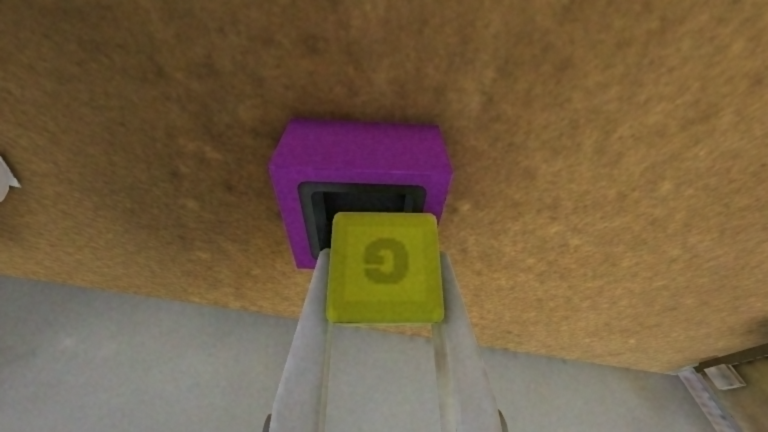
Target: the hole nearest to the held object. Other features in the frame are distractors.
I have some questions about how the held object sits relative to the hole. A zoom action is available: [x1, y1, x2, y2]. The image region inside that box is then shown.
[250, 60, 560, 370]
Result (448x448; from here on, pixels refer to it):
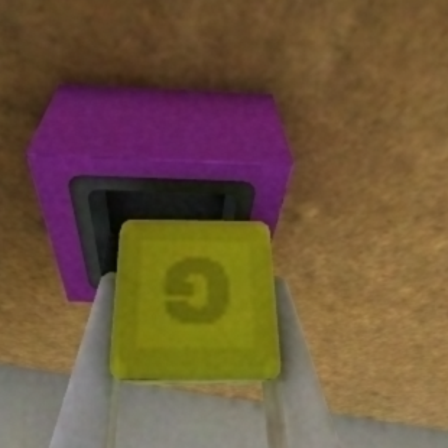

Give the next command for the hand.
Tilt the held object's rear end 22 degrees to the near side, pivoting on its leading end. Move the held object 9 mm left and 9 mm to the far side. Then slide it straight in.

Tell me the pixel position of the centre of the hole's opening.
x=162, y=243

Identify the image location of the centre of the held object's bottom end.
x=193, y=243

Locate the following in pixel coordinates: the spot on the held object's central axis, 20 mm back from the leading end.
x=193, y=314

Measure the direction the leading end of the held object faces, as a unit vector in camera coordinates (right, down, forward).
[0.00, -0.92, 0.39]

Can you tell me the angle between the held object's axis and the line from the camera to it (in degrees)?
69

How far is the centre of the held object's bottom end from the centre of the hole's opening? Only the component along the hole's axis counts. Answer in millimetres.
8 mm

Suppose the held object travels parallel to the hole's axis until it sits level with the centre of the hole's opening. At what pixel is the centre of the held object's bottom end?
x=192, y=224

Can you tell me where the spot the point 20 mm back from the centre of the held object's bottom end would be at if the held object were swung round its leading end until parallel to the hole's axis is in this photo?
x=193, y=303
